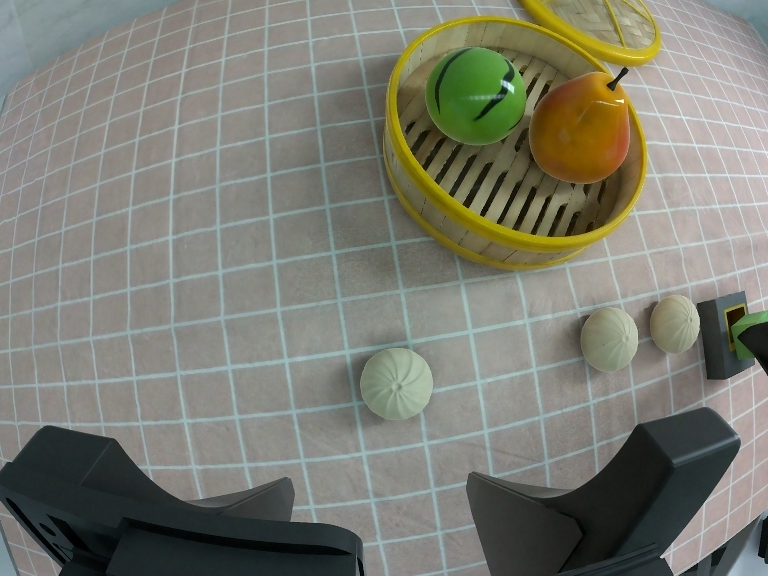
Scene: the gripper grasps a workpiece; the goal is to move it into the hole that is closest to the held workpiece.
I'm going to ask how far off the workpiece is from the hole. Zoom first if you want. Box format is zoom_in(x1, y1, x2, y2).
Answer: zoom_in(668, 290, 768, 390)
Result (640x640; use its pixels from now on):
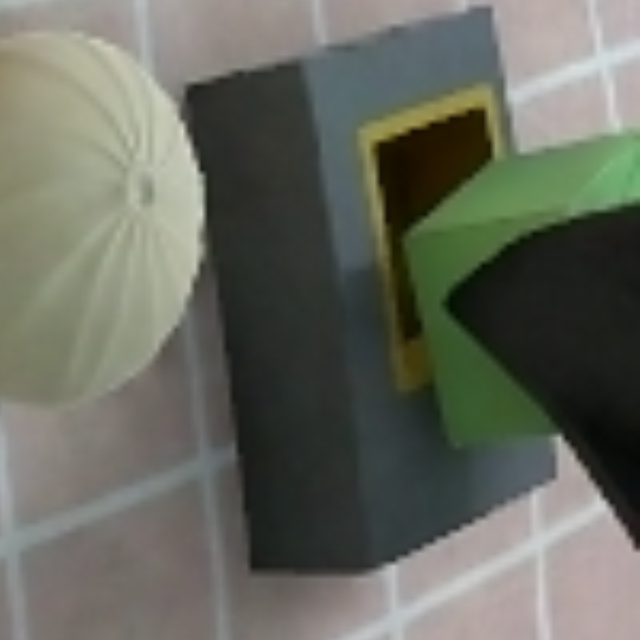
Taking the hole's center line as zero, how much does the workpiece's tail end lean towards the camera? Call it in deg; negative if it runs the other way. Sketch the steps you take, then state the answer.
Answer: If it were straight, the workpiece would be seen about 54° from end-on
It's seen about 57° from end-on
Its tail end leans 57 - 54 = 3° further from the camera, so its leading end points nearer to the camera
Answer: -3
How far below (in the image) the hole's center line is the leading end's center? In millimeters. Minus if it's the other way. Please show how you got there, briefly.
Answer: Leading end at (472, 300), hole at (448, 235)
Gap along the axis ≈ 2.3 mm
Pushed straight in, it lands at (462, 301)
Its miss has a component of 67.4 px toward the bottom of the picture
Scale that way ≈ 6.43 px/mm
Offset = 67.4 / 6.43 = 10.5 mm
Answer: 10.5
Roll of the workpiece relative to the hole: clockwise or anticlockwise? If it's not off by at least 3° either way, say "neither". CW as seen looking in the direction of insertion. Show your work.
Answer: Across its leading end, its midline runs from (447, 196) to (495, 402)
Matched to the hole, that would run from (456, 191) to (486, 408)
So it's rolled about 11° anticlockwise
Answer: Anticlockwise
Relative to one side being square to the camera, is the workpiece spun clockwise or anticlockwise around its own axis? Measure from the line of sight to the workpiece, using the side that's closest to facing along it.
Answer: Anticlockwise
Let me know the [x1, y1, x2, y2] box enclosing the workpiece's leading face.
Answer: [399, 158, 539, 447]
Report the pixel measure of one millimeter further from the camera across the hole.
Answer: 3.3
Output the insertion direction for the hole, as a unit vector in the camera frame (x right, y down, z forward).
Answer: [-0.02, 0.17, 0.98]
